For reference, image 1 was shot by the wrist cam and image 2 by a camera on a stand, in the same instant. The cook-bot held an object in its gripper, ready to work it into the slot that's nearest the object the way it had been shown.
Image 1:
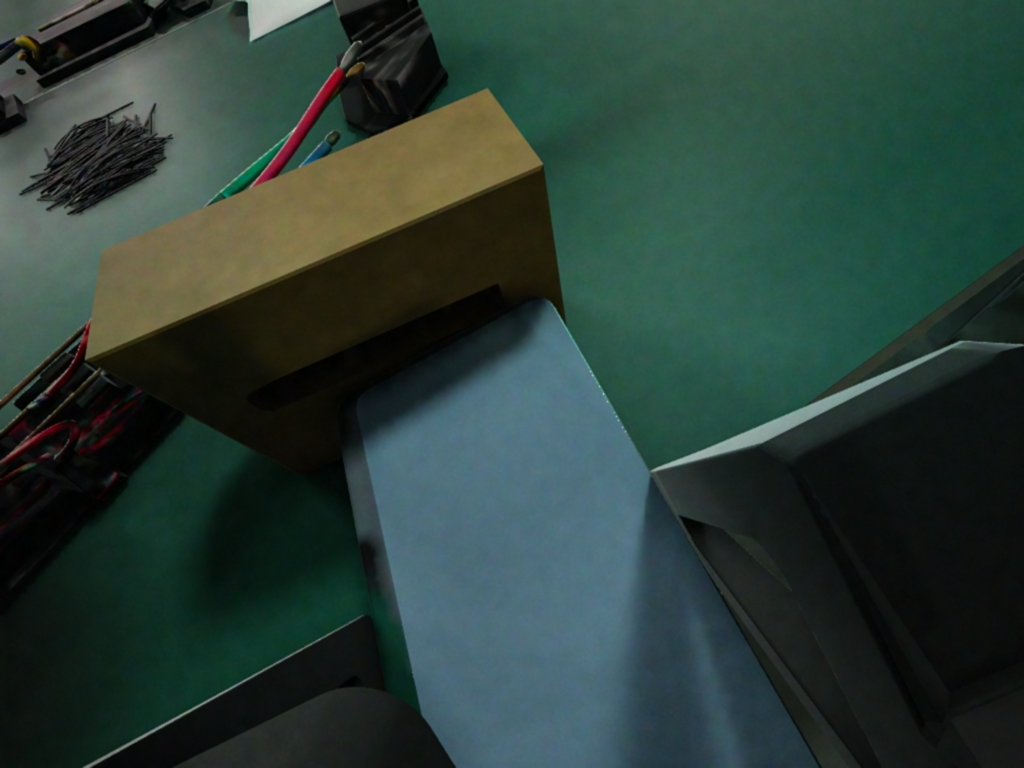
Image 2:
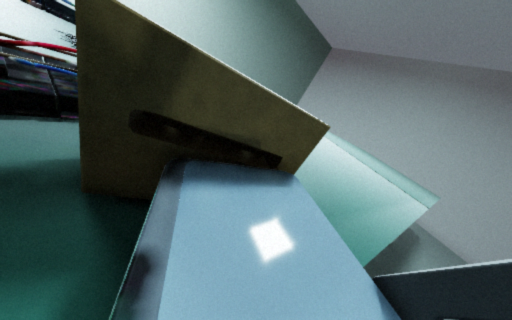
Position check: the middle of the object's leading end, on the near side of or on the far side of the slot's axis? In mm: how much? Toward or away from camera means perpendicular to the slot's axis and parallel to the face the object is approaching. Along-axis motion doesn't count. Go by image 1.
7.7 mm to the far side

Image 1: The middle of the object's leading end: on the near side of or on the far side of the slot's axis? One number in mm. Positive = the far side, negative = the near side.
7.7

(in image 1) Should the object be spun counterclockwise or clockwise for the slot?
Clockwise

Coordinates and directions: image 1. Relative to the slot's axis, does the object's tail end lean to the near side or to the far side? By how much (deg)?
1 degree to the near side

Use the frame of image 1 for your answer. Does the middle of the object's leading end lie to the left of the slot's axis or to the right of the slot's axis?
Right

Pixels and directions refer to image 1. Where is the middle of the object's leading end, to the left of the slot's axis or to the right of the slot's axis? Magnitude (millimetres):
17.0 mm right
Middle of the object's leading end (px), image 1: (438, 350)
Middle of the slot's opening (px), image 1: (379, 350)
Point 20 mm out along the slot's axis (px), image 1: (394, 403)
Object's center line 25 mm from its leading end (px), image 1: (460, 413)
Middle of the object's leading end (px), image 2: (238, 168)
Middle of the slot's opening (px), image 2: (221, 146)
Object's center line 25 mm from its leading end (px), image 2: (247, 198)
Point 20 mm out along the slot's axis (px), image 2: (225, 169)
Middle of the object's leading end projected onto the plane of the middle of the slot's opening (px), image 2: (238, 167)
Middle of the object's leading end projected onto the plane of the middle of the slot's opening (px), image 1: (437, 349)
